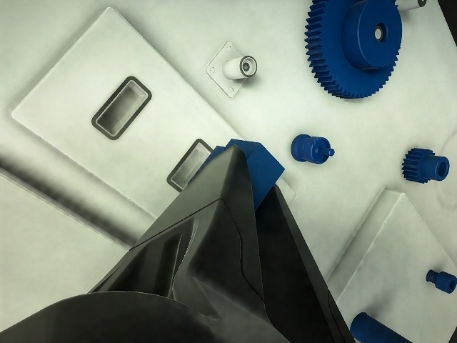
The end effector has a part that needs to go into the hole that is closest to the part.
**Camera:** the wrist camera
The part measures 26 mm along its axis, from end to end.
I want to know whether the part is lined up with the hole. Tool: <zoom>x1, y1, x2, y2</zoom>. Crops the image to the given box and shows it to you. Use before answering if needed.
<zoom>130, 100, 250, 220</zoom>
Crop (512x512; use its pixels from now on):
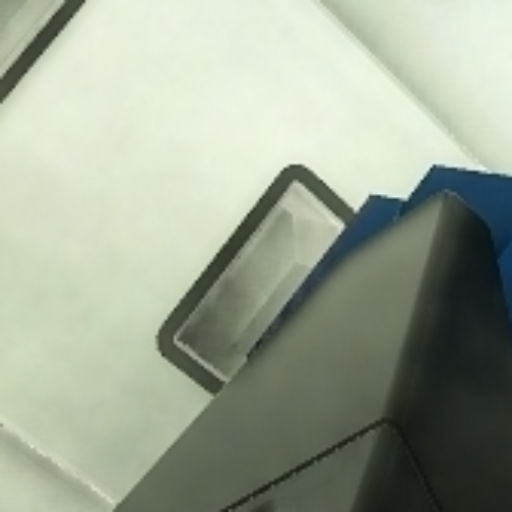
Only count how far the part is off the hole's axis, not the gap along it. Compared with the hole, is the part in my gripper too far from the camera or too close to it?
It's too close to the camera.
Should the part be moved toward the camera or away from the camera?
away from the camera
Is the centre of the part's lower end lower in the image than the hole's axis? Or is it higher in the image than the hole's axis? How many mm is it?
1 mm higher
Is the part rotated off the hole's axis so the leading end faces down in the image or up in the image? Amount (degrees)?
0.3° down
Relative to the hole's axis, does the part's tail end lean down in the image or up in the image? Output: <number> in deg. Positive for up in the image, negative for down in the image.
0.3
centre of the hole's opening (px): (274, 293)
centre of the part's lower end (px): (343, 303)
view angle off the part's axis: 27.7°
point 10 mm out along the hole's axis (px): (319, 309)
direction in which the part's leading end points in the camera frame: [-0.49, -0.15, 0.86]
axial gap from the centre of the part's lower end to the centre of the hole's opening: 25 mm
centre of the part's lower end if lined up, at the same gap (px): (395, 339)
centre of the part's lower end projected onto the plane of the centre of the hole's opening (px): (228, 262)
